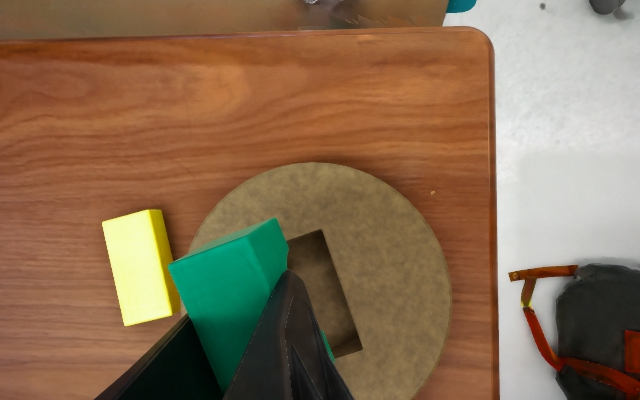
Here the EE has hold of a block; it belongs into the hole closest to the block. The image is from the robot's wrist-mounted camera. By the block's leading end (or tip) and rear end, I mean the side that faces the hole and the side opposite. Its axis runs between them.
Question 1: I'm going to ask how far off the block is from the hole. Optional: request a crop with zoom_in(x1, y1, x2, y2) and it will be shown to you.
zoom_in(130, 50, 480, 400)
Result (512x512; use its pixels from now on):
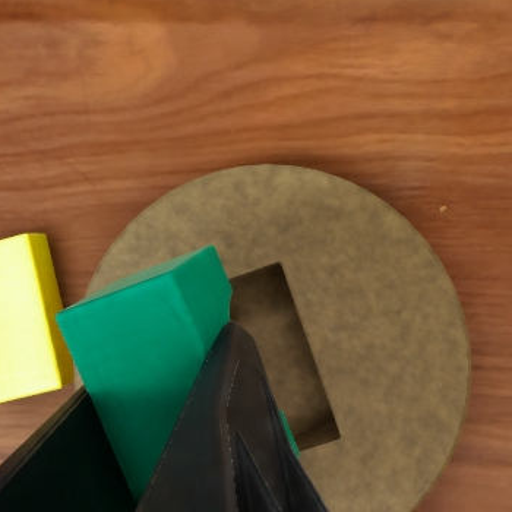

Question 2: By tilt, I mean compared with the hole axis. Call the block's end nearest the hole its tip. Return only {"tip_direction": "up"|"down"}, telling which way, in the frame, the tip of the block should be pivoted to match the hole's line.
{"tip_direction": "down"}

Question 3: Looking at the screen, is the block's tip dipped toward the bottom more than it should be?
No

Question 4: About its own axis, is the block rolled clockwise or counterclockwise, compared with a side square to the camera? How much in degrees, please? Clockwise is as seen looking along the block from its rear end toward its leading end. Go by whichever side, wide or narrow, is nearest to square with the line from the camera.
clockwise, 33.2 deg

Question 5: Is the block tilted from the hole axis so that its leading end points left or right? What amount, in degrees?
right, 6.2 deg

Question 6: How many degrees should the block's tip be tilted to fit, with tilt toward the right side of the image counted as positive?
-6.2°

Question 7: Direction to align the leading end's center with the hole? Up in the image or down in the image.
down

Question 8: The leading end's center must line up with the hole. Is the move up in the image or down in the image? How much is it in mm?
down, 8 mm

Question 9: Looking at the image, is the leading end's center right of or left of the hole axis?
left

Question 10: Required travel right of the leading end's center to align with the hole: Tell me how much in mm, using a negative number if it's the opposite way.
+11
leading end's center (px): (209, 366)
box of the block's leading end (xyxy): [117, 242, 301, 480]
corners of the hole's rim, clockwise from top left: (194, 290), (280, 261), (341, 438), (253, 467)
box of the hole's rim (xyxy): [194, 261, 341, 467]
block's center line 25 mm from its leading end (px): (174, 414)
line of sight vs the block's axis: 29.8 deg
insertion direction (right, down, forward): [0.07, 0.04, 1.00]
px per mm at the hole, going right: 2.9
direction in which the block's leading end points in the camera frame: [0.18, -0.15, 0.97]

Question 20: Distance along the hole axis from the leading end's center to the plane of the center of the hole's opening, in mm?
Unclear from nearly end-on: about 25 to 45 mm. A side view would settle it.
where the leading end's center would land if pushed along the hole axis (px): (233, 338)
